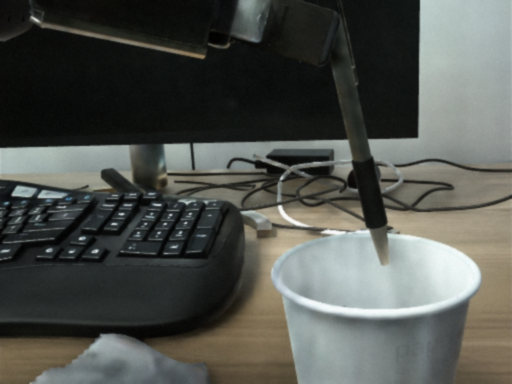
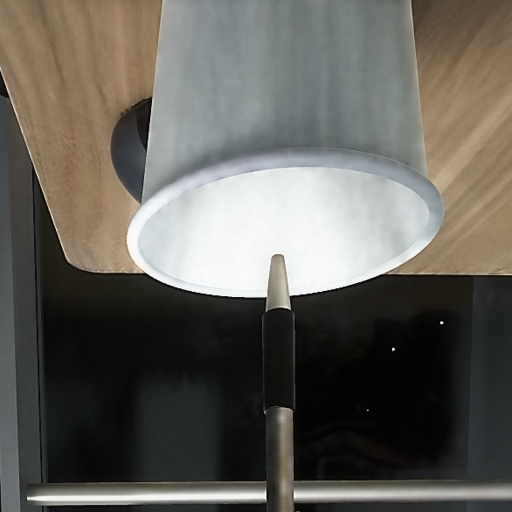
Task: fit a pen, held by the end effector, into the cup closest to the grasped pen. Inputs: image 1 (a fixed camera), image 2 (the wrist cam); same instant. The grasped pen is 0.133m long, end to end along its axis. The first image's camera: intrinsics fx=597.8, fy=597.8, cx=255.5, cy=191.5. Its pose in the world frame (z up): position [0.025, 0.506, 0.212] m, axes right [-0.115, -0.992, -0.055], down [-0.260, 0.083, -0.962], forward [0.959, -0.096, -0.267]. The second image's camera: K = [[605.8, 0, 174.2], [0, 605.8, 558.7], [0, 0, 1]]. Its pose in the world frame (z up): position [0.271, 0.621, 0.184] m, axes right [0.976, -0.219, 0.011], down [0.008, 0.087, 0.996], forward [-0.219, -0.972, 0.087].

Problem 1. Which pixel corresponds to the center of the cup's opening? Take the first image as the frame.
(372, 266)
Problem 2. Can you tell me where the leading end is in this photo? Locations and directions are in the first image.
(385, 263)
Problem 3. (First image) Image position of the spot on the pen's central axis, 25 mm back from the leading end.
(373, 210)
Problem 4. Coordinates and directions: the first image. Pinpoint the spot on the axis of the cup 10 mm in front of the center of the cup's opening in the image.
(372, 245)
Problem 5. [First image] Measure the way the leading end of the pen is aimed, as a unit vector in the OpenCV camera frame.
[0.26, 0.93, 0.26]
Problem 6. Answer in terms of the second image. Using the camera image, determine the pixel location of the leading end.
(277, 257)
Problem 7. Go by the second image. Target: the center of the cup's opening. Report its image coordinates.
(278, 246)
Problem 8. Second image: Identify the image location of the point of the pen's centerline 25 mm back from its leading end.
(278, 336)
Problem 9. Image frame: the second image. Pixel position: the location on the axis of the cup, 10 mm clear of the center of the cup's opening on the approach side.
(278, 281)
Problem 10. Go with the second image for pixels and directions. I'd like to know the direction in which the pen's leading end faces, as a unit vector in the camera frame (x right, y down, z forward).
[0.01, -0.99, 0.12]
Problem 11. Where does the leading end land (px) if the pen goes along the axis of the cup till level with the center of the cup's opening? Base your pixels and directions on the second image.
(277, 254)
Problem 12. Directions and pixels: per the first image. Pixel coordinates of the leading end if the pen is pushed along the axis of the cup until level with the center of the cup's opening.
(385, 265)
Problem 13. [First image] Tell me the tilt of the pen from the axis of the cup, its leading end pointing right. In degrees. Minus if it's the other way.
12
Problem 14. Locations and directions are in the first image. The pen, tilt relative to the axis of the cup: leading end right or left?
right
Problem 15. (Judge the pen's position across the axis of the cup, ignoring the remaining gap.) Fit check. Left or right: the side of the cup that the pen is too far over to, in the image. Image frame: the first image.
Right
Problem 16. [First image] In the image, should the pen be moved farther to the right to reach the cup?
No
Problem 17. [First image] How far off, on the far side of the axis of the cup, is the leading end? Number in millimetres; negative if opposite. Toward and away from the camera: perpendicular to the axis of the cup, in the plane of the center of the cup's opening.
1
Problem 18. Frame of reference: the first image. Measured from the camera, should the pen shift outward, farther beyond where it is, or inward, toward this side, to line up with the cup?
Inward
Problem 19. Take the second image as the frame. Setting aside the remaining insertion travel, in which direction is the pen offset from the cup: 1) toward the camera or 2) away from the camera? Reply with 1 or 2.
2
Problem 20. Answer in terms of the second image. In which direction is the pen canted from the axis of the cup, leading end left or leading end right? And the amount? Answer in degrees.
1 deg left
